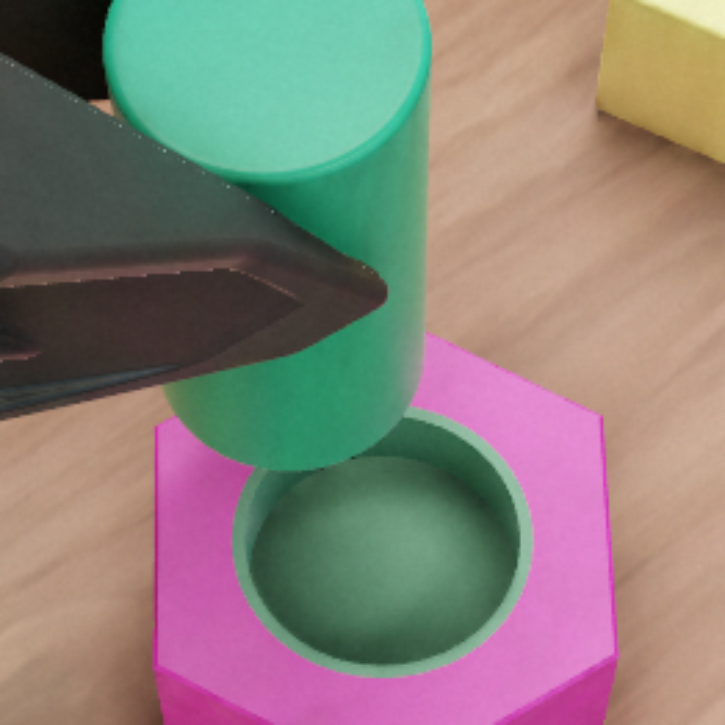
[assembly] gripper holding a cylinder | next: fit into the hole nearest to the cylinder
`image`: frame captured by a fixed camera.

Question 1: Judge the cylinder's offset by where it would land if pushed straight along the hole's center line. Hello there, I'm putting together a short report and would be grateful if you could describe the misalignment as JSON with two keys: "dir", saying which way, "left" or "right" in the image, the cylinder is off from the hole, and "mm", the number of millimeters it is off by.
{"dir": "left", "mm": 10}
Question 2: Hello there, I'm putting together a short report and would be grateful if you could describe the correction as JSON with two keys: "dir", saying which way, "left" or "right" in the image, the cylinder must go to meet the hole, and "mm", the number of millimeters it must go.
{"dir": "right", "mm": 10}
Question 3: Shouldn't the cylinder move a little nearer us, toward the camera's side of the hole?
Yes
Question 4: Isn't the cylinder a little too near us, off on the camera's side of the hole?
No
